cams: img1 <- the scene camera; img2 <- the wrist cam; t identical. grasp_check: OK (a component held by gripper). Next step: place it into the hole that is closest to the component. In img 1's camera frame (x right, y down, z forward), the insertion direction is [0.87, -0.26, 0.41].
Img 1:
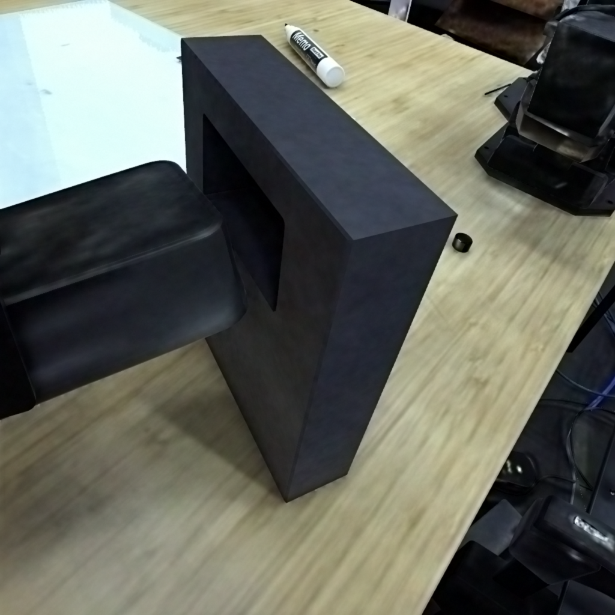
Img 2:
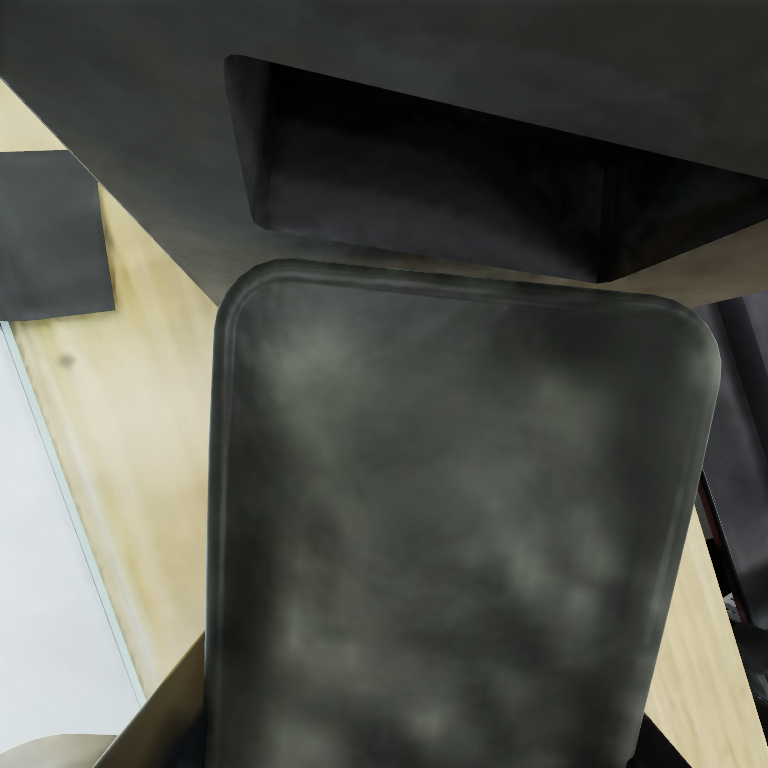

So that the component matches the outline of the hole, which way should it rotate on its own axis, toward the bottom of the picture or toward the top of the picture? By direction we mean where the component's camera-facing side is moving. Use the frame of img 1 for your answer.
Down
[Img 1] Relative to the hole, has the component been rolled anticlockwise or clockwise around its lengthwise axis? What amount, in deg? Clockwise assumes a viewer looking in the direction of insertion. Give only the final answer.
Anticlockwise, 12°
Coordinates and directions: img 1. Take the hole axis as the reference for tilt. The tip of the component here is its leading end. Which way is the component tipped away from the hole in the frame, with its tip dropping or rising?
rising
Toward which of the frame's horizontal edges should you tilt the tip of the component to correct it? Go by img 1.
Toward the bottom edge
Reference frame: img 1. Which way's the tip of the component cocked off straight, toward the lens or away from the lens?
Toward
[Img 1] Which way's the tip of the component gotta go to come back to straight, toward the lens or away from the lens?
Away
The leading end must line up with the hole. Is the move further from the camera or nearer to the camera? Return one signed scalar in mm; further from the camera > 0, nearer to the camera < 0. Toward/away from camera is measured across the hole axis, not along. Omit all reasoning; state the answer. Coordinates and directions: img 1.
-4.7
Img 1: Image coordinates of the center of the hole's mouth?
[237, 209]
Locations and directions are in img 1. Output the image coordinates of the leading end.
[214, 229]
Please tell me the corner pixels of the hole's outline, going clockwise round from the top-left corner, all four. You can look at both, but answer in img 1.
[201, 109], [287, 223], [275, 315], [203, 199]
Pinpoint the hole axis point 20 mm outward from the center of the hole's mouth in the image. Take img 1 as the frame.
[166, 222]
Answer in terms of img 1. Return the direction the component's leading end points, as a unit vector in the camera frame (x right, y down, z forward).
[0.88, -0.38, 0.29]
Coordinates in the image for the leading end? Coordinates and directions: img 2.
[455, 282]
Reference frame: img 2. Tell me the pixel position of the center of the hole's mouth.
[486, 215]
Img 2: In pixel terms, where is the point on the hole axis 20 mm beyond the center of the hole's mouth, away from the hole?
[473, 385]
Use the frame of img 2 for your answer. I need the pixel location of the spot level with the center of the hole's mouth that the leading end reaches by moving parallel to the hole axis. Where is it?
[459, 235]
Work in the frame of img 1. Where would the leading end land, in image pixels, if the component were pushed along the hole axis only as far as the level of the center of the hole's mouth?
[235, 225]
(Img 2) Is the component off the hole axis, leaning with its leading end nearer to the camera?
Yes
